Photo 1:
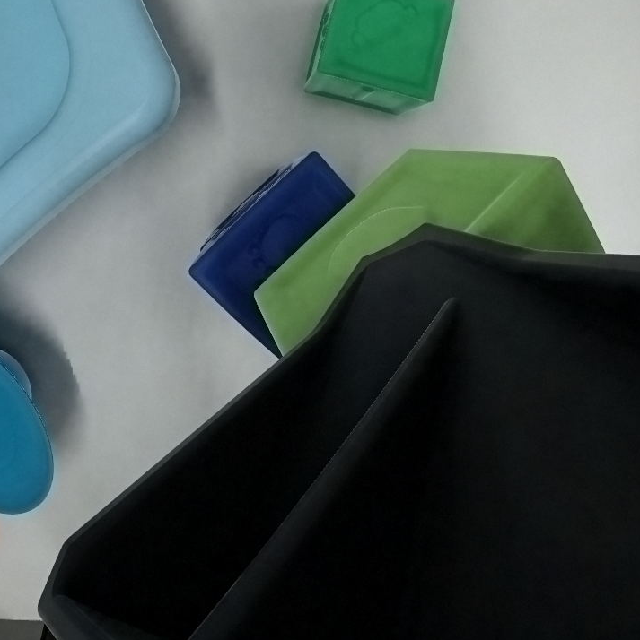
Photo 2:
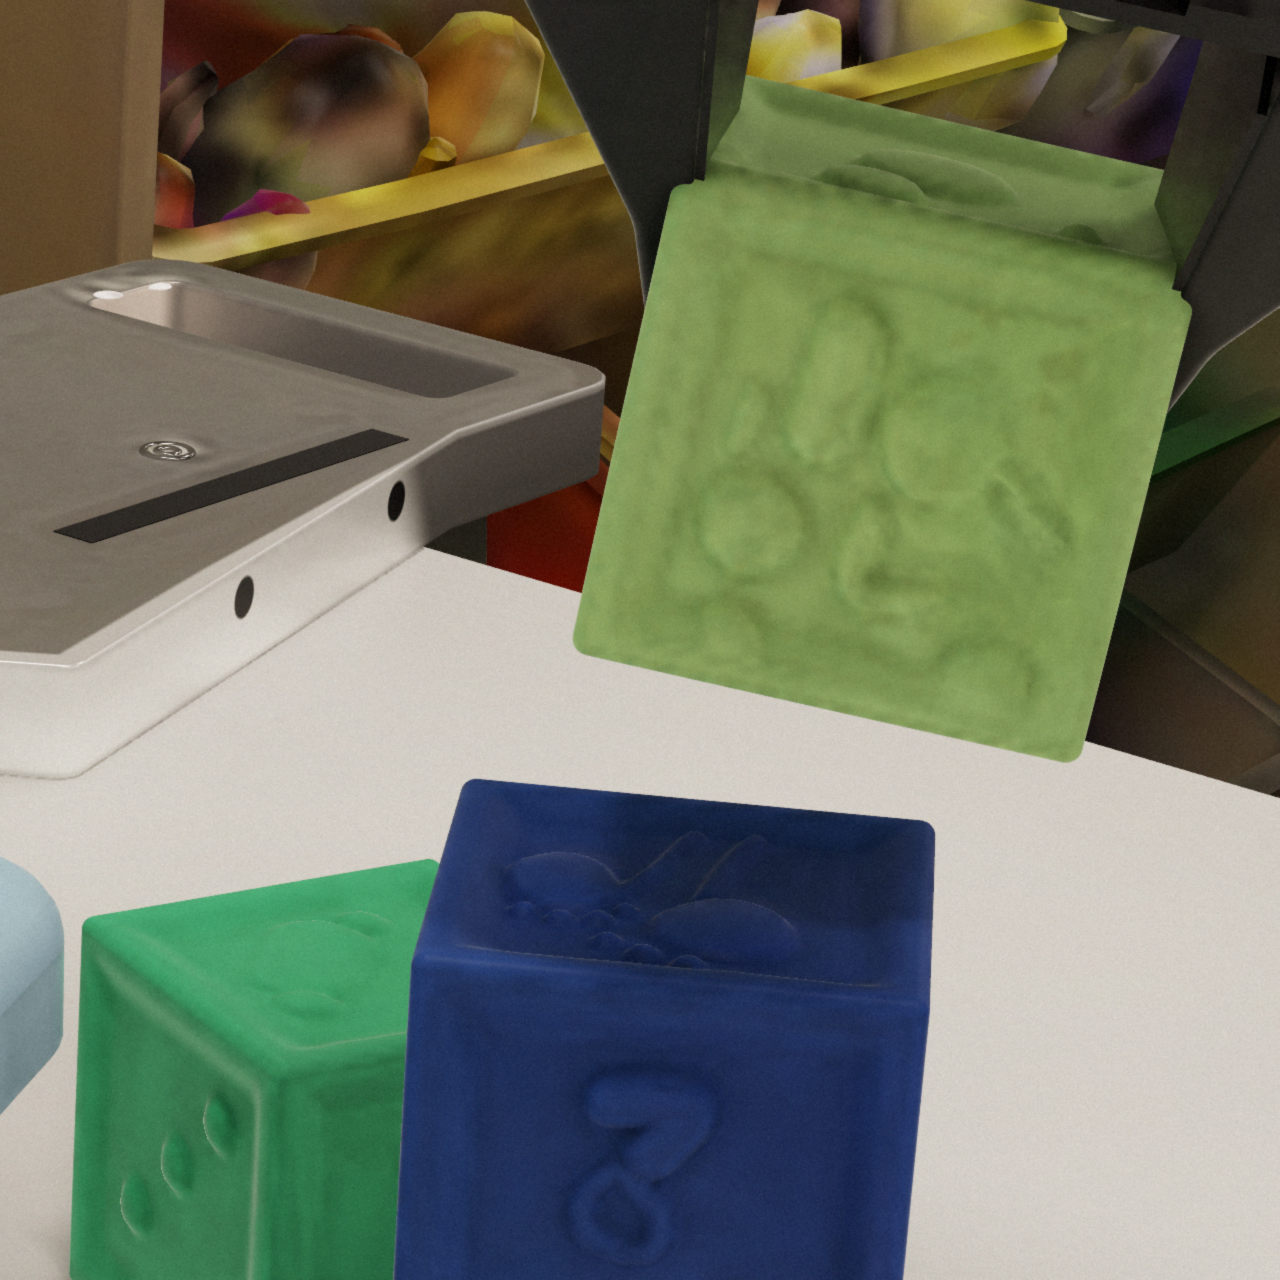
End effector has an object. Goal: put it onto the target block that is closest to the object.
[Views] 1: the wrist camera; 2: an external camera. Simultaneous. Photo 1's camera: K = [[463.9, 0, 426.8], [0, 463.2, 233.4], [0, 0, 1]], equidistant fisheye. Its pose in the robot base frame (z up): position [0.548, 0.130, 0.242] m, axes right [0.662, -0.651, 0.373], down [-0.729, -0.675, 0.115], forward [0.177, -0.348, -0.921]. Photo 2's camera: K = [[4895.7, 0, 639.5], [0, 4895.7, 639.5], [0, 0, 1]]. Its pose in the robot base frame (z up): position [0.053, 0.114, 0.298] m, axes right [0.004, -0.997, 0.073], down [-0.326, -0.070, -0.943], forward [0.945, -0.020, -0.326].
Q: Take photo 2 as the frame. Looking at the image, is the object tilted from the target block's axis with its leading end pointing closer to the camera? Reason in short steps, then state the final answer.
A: If it were straight, the object would be seen about 71° from end-on
It's seen about 74° from end-on
Its tail end leans 74 - 71 = 3° farther from the camera, so its leading end points closer to the camera
Final answer: yes
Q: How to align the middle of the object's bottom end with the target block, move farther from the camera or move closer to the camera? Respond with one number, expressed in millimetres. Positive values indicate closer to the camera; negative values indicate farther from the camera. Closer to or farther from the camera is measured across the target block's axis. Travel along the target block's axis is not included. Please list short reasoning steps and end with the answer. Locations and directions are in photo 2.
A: Photo 2: leading end at (834, 640), target block at (685, 883)
Photo 1: leading end at (395, 288), target block at (309, 273)
Let g be the gap along the axis, d the offset away from photo 2's camera, and s the offset to the right in photo 2
s ≈ 13.7 mm
In photo 2 it looks 27.5 mm out along the axis: 0.93 g + 0.37 d - 0.01 s = 27.5
In photo 1 it looks 16.5 mm across the axis (right is positive): 0.98 d + 0.19 s = 16.5
Solving: g = 24.1 mm, d = 14.2 mm
Final answer: +14.2
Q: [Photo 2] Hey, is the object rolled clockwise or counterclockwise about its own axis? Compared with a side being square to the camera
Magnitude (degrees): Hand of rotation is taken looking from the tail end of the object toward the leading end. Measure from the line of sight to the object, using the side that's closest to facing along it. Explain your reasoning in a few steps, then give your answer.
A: Across its leading end, its midline runs from (591, 584) to (1076, 696)
Square to the camera, that would run from (592, 582) to (1076, 697)
So it's rolled about 1° counterclockwise
Final answer: 1 deg counterclockwise
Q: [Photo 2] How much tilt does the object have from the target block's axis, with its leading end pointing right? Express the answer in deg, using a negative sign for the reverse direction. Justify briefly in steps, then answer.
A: Leading end at (834, 640)
50 mm back along its center line: (939, 197)
If it were straight, that would be at (874, 191)
The difference has a component of 65.5 px right
At about 9.52 px/mm, that's 65.5 / 9.52 = 6.9 mm
Its tail end leans asin(6.9 / 50) = 8° that way, so its leading end points left
Final answer: -8
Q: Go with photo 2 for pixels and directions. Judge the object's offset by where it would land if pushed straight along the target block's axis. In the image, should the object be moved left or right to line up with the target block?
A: Left
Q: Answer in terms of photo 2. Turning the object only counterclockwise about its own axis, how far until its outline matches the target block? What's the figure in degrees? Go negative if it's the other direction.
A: +1
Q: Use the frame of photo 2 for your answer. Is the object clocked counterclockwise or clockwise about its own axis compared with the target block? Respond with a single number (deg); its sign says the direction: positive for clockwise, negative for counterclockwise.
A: +1
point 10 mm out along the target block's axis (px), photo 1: (314, 280)
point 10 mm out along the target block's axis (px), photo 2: (692, 796)
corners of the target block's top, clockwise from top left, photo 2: (461, 773), (935, 816), (932, 1004), (410, 956)
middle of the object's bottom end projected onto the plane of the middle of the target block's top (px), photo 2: (815, 846)
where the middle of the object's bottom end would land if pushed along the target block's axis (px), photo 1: (371, 271)
